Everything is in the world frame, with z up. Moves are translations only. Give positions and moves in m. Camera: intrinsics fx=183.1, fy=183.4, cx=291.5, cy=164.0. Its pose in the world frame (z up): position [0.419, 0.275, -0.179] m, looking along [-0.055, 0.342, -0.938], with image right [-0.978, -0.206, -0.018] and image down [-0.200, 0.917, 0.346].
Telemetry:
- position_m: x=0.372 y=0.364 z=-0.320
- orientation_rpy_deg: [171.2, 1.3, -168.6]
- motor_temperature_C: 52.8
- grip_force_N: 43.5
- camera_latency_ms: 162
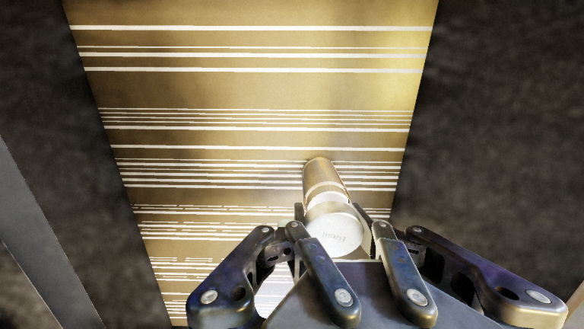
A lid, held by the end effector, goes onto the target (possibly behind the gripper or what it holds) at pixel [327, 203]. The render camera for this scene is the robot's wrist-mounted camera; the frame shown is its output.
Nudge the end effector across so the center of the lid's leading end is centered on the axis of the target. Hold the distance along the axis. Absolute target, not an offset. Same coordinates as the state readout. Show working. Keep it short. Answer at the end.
Now at x=0.372 y=0.364 z=-0.320
Move by x=-0.002 y=-0.001 z=0.000
x: 0.372 - 0.002 = 0.370
y: 0.364 - 0.001 = 0.363
z: -0.320 + 0.000 = -0.320
Answer: x=0.370 y=0.363 z=-0.320
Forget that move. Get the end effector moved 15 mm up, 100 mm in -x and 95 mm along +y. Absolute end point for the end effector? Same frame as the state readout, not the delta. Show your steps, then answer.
Now at x=0.372 y=0.364 z=-0.320
Move by x=-0.100 y=0.095 z=0.015
x: 0.372 - 0.100 = 0.272
y: 0.364 + 0.095 = 0.459
z: -0.320 + 0.015 = -0.305
Answer: x=0.272 y=0.459 z=-0.305
